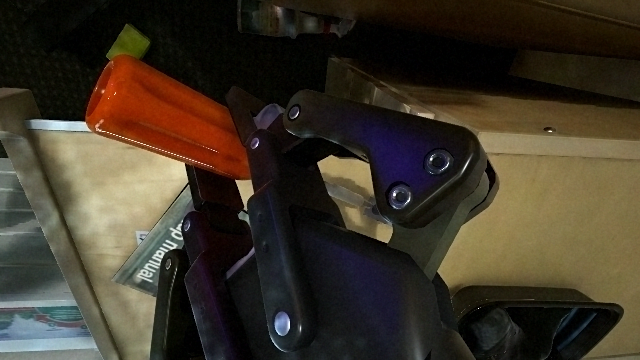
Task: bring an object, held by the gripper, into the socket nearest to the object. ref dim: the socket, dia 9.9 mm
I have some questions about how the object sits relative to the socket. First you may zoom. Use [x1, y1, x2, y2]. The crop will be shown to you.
[330, 180, 430, 280]
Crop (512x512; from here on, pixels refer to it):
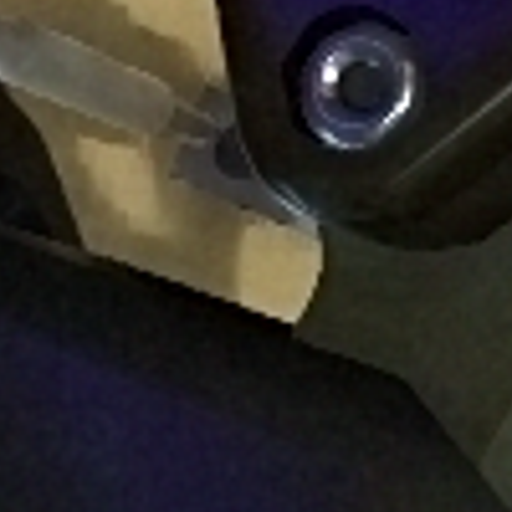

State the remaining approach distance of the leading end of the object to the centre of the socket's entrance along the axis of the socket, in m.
0.0176 m

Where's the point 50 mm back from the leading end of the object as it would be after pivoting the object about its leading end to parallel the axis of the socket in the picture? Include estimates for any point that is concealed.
[84, 77]

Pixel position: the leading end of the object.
[216, 136]

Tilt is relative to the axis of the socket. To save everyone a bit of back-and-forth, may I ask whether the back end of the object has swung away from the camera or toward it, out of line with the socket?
Away

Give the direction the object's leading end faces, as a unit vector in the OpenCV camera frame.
[0.61, 0.28, 0.74]

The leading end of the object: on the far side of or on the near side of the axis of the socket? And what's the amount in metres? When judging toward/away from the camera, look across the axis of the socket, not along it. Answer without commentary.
near side, 0.0022 m

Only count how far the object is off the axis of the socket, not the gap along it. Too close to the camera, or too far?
Too close.

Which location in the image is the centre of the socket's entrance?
[240, 151]

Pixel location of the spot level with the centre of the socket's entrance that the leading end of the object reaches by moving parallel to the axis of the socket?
[253, 153]

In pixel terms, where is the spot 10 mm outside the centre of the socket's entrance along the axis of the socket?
[220, 142]

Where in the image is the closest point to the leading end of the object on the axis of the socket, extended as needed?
[203, 135]
